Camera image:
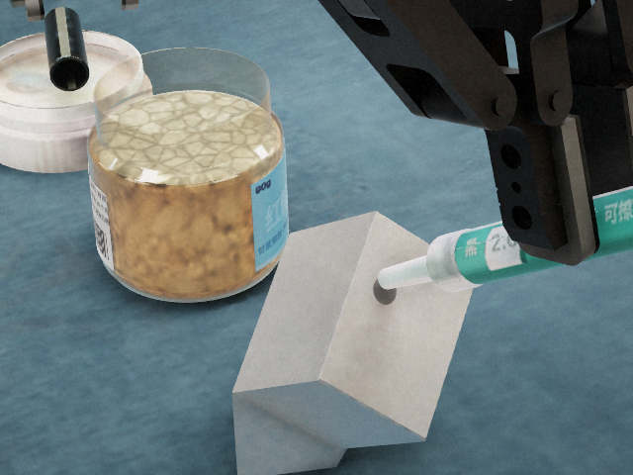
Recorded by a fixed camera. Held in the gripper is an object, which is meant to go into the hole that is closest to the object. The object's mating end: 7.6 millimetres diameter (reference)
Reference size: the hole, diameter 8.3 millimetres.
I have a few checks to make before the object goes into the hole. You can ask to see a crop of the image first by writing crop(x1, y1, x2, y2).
crop(350, 240, 450, 340)
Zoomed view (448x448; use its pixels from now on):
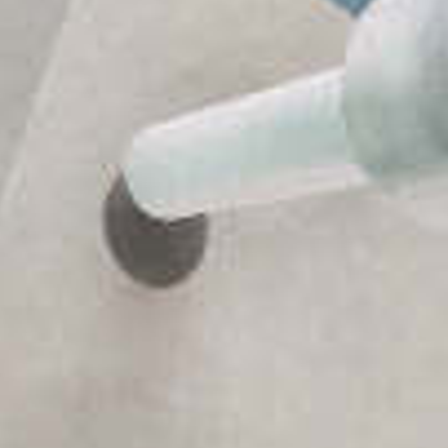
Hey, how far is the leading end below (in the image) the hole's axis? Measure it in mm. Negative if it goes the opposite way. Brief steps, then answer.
Leading end at (161, 172), hole at (155, 223)
Gap along the axis ≈ 0.8 mm
Pushed straight in, it lands at (154, 174)
Its miss has a component of 48.8 px toward the top of the picture
Scale that way ≈ 15.67 px/mm
Offset = 48.8 / 15.67 = 3.1 mm
Answer: -3.1
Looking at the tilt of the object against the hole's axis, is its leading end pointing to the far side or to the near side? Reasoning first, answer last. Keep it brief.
Leading end at (161, 172)
20 mm back along its center line: (346, 127)
If it were straight, that would be at (354, 132)
The difference has a component of 6.7 px to the near side
At about 12.61 px/mm, that's 6.7 / 12.61 = 0.5 mm
Its tail end leans asin(0.5 / 20) = 1° that way, so its leading end points to the far side
Answer: Far side
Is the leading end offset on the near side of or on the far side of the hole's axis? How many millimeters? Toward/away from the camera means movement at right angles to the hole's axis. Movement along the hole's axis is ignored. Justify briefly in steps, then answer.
Leading end at (161, 172), hole at (155, 223)
Gap along the axis ≈ 0.8 mm
Pushed straight in, it lands at (154, 174)
Its miss has a component of 8.4 px to the far side
Scale that way ≈ 12.44 px/mm
Offset = 8.4 / 12.44 = 0.7 mm
Answer: 0.7 mm to the far side
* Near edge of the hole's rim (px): (104, 234)
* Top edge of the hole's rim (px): (142, 159)
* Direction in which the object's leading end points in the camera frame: [-0.54, 0.16, 0.83]
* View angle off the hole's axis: 37 deg
